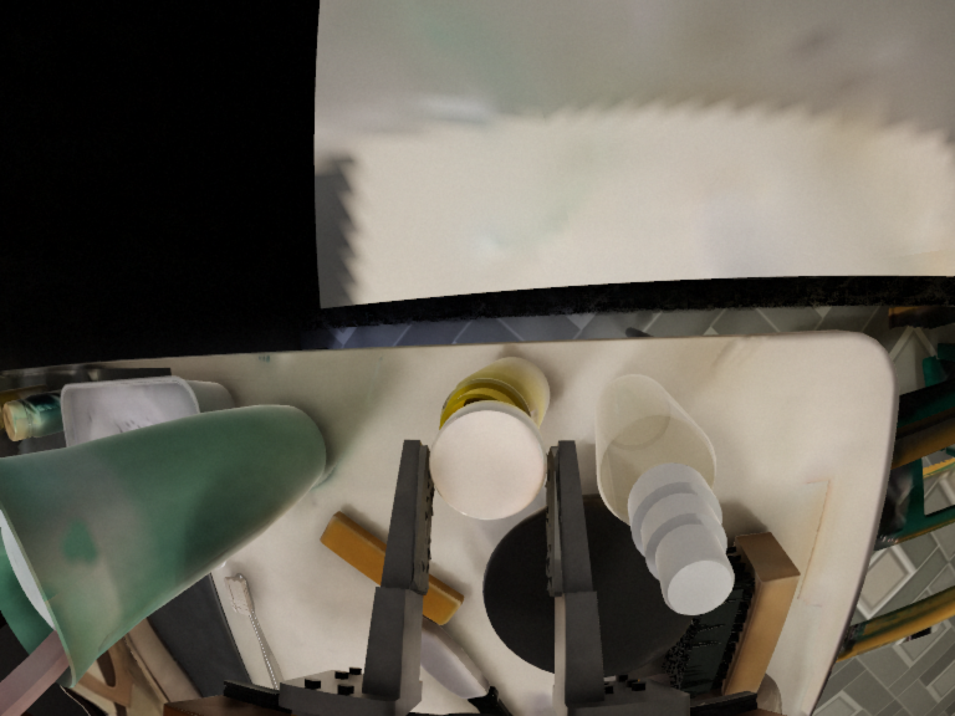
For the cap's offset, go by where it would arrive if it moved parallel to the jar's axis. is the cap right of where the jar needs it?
yes
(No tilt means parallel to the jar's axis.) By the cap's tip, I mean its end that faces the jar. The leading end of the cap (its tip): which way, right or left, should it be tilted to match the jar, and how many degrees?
Right, 9°
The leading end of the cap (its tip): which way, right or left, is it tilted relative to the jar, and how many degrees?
Left, 9°
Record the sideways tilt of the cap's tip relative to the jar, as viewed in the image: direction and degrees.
Left, 9°
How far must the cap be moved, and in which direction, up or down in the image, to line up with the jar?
1.5 mm up
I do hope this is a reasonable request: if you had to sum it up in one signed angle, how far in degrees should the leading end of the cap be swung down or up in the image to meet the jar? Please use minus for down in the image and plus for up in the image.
+5°
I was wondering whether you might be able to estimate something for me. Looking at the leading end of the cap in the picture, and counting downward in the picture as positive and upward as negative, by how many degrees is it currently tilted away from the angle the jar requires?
+5°
